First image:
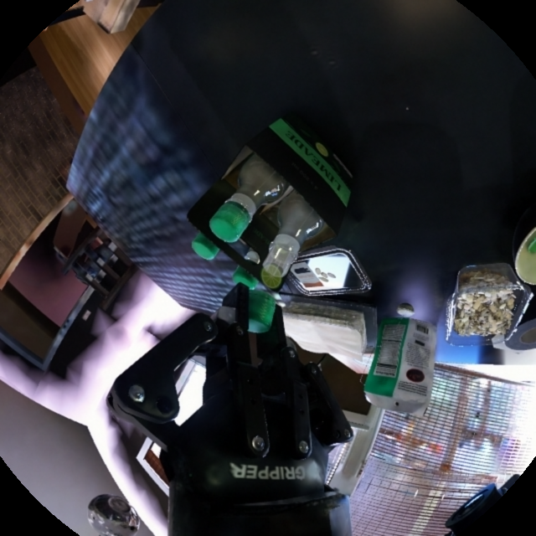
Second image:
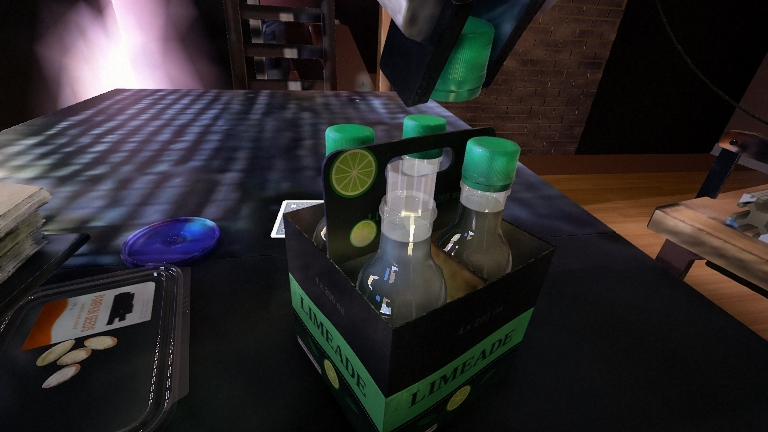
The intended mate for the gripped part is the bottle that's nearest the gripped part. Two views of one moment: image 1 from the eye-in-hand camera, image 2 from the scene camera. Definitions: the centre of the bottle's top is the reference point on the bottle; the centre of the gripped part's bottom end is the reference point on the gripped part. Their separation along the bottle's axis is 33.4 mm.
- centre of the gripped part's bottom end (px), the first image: (257, 299)
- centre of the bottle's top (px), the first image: (274, 269)
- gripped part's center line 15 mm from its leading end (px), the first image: (252, 318)
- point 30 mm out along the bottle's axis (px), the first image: (258, 300)
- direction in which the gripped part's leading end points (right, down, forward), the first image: [0.20, -0.78, 0.59]
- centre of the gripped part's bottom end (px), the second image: (444, 86)
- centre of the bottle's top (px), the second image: (411, 168)
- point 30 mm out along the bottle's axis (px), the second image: (418, 93)
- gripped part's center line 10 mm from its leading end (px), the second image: (449, 57)
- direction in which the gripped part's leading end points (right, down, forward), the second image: [-0.04, 0.73, 0.68]
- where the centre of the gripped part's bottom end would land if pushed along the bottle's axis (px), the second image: (434, 173)
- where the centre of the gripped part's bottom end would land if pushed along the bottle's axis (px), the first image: (276, 263)

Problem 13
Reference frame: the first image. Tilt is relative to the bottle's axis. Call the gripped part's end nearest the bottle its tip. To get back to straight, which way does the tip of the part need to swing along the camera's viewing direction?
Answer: Toward the camera

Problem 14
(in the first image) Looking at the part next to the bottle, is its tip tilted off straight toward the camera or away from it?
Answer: Its tip is tilted off away from the camera.

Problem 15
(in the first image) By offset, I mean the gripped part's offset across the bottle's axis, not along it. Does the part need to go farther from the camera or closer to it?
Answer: Farther from the camera, by 9.9 mm.

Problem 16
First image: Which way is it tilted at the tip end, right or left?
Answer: left

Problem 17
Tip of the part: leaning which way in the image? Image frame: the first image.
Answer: Left

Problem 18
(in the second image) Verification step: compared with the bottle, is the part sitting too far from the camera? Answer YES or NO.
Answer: NO

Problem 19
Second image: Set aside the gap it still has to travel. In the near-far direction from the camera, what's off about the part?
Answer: It's too near the camera.

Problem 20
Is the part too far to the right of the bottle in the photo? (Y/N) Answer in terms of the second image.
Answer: Y

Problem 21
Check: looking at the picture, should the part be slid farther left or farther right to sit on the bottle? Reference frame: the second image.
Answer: Farther left

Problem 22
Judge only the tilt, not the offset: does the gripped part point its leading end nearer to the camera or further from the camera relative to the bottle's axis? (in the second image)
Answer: further

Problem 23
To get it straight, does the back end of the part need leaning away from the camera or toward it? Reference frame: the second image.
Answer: Away from the camera
